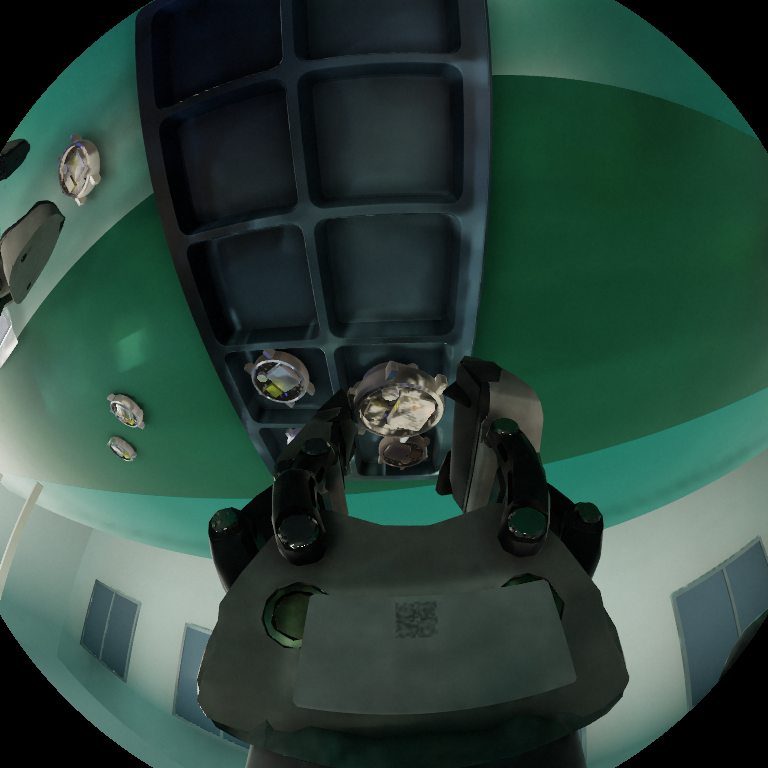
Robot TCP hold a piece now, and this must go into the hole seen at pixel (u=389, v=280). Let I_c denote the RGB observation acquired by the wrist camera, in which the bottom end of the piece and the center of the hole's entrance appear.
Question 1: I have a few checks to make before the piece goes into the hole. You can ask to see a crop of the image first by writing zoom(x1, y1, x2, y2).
zoom(190, 200, 530, 540)
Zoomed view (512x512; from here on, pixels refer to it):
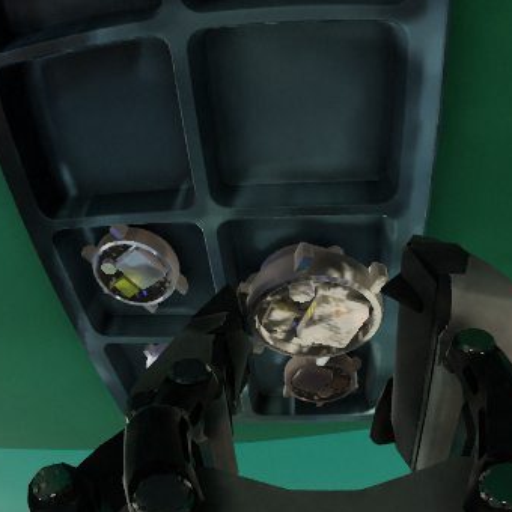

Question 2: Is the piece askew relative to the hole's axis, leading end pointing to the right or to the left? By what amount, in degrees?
0.8° left

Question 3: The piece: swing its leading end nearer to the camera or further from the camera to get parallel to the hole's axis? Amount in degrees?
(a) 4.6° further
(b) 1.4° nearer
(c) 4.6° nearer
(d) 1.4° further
a

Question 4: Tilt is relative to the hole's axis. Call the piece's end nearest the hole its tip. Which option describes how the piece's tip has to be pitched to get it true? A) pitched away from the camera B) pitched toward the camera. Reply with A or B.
A

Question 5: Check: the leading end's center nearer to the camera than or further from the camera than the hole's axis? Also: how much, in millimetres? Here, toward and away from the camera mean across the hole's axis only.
35.6 mm further

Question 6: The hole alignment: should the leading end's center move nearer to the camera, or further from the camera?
Nearer
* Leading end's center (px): (314, 294)
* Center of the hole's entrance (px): (300, 120)
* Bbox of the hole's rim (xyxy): [185, 22, 408, 208]
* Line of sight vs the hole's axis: 22.5°
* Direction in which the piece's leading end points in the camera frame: [0.00, -0.72, 0.69]
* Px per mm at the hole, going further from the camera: 3.0
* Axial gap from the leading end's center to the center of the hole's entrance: 38.9 mm
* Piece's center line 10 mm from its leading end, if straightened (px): (314, 320)
